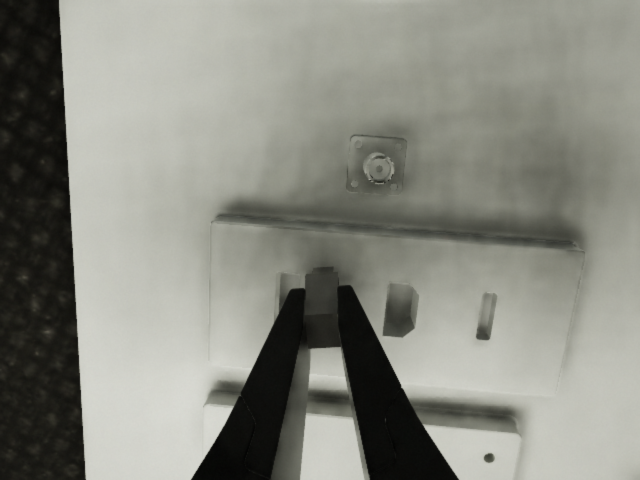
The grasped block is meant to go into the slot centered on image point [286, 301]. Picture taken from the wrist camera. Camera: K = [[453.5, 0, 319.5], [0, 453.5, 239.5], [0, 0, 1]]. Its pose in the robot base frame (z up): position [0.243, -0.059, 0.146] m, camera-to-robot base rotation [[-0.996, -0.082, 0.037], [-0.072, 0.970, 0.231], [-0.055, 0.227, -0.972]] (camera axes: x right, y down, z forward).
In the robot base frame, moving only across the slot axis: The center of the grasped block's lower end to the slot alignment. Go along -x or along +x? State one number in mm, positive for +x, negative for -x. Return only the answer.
12.5

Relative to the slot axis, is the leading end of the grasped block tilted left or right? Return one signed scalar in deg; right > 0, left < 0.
-1

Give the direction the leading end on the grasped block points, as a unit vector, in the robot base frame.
[0.01, -0.03, -1.00]

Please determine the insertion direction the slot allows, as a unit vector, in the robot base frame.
[0.00, 0.00, -1.00]

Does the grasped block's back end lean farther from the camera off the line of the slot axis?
Yes

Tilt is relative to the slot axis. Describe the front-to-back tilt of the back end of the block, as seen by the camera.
Leaning away from the camera

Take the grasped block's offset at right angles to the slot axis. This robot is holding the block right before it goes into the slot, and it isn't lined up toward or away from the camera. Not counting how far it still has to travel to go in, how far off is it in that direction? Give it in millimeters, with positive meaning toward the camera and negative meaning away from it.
+6.2 mm

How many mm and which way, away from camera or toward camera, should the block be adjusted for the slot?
6.2 mm away from the camera.

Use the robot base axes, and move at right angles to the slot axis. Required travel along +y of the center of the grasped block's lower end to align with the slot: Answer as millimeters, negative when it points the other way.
4.3

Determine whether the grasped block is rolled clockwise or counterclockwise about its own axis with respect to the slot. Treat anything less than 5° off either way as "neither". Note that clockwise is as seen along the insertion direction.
Counterclockwise

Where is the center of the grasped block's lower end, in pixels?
(325, 294)

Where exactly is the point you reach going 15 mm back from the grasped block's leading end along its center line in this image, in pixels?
(324, 314)

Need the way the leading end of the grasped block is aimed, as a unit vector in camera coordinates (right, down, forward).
[0.04, -0.26, 0.97]

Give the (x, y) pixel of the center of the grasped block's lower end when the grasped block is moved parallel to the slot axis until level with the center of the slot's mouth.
(326, 292)
